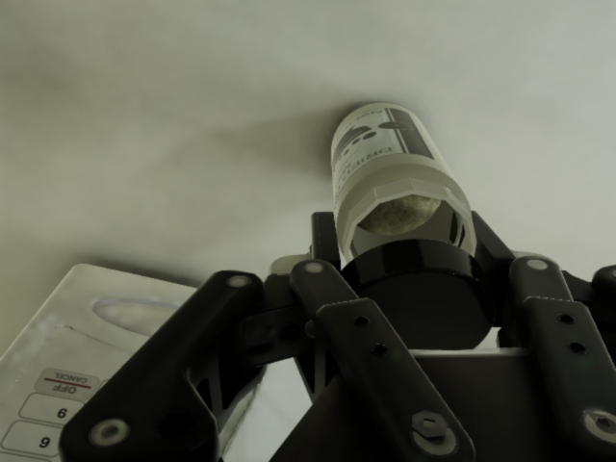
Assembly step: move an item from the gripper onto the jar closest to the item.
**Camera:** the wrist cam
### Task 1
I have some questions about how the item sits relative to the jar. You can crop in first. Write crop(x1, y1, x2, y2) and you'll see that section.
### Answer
crop(250, 180, 520, 450)
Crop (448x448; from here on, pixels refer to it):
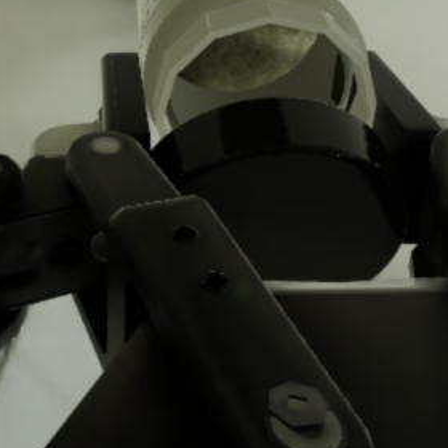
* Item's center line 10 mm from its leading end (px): [269, 235]
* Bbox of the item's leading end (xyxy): [132, 96, 388, 267]
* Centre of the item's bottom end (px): [259, 190]
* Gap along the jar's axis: 0.0063 m
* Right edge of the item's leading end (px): [388, 161]
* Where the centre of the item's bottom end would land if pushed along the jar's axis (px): [254, 169]
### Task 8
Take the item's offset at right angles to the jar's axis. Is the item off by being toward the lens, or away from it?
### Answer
Away from the lens, 10.3 mm.
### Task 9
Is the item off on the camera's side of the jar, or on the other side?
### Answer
the other side
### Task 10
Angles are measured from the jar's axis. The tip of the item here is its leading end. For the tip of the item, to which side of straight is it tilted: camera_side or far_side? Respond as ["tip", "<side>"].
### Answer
["tip", "camera_side"]
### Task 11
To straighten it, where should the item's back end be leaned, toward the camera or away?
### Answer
It should be leaned toward the camera.
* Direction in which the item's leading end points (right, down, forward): [-0.02, -0.66, 0.75]
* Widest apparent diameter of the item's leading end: 259 px
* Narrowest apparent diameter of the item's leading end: 167 px
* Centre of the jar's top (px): [265, 116]
